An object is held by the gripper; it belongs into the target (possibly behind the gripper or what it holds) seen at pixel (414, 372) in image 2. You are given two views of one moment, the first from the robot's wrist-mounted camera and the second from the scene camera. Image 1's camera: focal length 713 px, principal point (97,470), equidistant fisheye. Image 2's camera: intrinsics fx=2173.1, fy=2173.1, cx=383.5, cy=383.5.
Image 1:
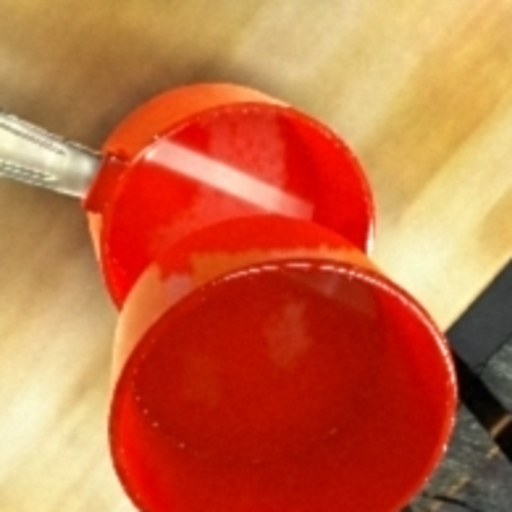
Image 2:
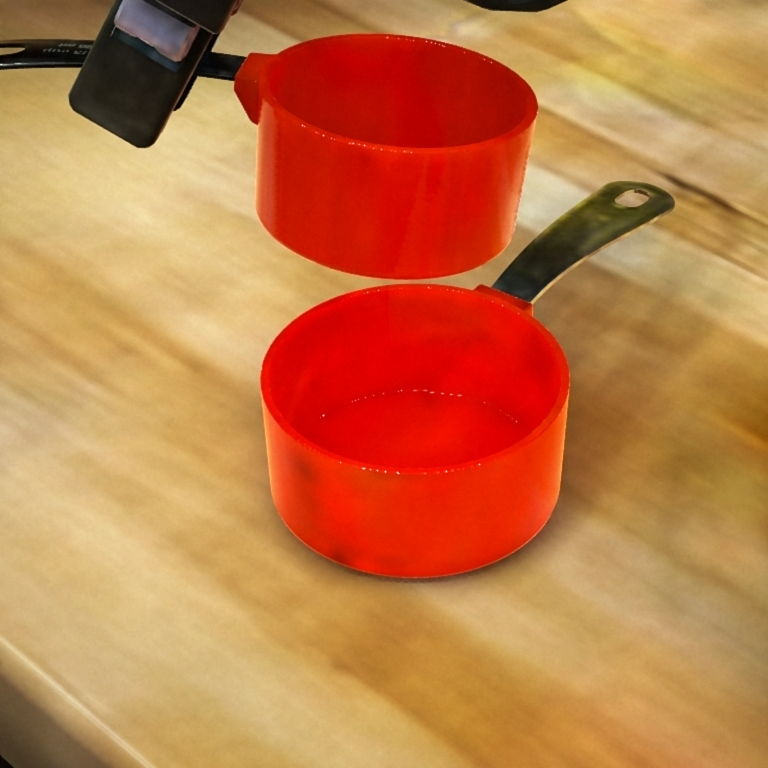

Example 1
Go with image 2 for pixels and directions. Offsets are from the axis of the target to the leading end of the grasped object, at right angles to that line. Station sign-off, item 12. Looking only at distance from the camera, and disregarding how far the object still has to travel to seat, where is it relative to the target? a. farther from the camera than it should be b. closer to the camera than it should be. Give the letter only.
a

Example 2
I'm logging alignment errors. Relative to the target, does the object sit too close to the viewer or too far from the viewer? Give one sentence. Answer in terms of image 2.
It sits too far from the viewer.

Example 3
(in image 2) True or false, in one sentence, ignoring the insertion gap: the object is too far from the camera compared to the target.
True, it is too far from the camera.

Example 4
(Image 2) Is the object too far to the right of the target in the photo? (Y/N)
N

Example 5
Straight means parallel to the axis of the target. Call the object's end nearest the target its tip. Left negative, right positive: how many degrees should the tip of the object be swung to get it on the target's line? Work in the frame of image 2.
6°

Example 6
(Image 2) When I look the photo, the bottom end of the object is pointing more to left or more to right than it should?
left

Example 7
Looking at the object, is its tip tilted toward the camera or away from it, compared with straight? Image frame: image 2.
toward
